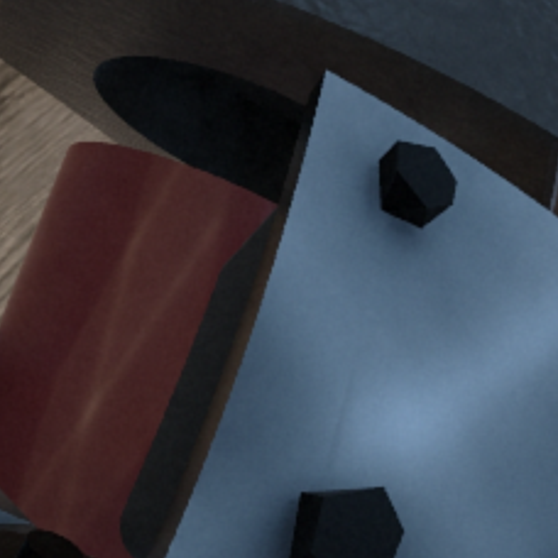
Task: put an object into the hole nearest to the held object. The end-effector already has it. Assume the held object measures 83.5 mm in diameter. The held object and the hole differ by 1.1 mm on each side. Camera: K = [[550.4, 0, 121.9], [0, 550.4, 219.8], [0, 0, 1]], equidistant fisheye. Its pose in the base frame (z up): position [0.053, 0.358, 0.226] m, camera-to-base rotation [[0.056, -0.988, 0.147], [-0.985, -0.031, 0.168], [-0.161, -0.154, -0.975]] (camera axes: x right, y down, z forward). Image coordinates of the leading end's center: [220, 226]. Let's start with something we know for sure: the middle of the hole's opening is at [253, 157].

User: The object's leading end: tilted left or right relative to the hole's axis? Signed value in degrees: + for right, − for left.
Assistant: -1.1

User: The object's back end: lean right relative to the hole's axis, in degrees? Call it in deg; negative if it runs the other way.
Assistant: 1.1

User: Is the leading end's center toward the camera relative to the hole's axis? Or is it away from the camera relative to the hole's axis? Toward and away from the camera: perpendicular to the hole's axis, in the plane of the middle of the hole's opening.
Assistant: Away

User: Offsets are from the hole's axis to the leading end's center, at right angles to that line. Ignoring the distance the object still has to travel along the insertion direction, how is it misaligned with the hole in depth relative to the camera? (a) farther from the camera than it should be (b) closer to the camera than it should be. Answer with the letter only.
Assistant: a

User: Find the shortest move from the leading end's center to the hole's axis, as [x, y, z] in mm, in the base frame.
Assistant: [-0.2, -0.6, 6.5]

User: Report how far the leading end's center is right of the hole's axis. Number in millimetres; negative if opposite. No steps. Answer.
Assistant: -0.3

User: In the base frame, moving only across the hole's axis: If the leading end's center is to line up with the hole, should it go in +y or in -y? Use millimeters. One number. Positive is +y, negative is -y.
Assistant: -0.6

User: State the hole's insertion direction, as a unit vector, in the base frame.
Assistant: [0.92, -0.40, 0.00]

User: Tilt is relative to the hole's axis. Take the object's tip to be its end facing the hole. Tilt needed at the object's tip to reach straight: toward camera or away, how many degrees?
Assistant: Toward, 3.2°

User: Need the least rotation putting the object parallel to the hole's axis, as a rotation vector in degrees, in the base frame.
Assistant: [-1, -3, -1]
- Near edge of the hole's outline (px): [281, 94]
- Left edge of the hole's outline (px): [95, 88]
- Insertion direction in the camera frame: [0.44, -0.89, 0.07]
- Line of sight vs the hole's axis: 74.3 degrees
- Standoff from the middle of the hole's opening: 17.8 mm
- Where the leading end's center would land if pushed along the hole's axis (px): [249, 163]
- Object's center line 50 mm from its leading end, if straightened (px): [130, 407]
